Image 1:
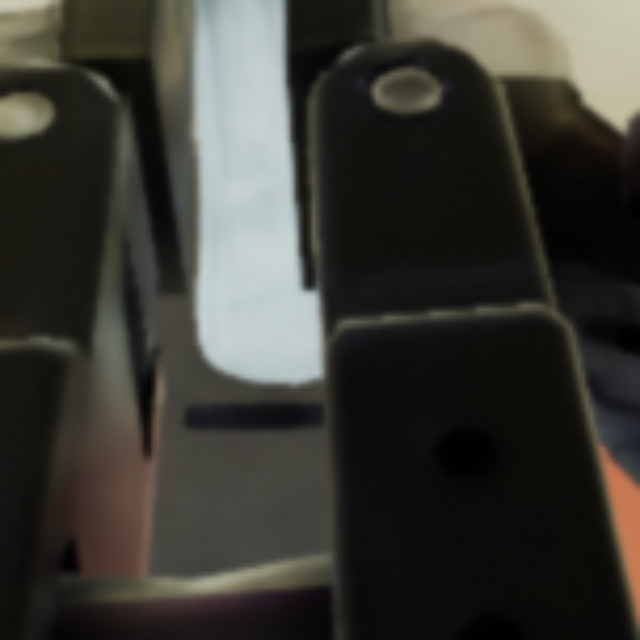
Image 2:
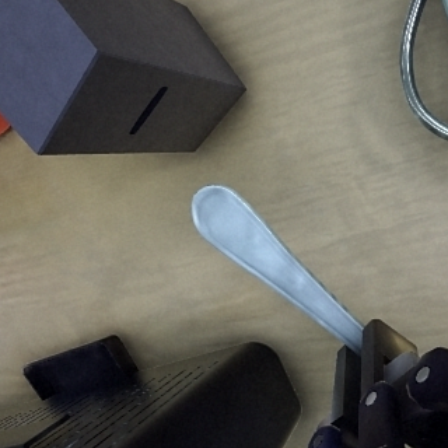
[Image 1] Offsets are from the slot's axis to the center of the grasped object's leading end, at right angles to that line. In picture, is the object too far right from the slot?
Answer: Yes
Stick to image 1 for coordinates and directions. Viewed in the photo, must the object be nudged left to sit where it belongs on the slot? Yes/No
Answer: Yes
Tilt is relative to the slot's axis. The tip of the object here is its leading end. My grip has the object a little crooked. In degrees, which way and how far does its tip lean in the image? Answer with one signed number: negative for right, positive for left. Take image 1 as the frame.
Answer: -10°
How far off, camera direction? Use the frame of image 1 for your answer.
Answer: 7.2 mm too close to the camera.
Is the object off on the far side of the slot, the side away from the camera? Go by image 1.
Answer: No
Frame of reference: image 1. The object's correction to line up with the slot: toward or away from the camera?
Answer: Away
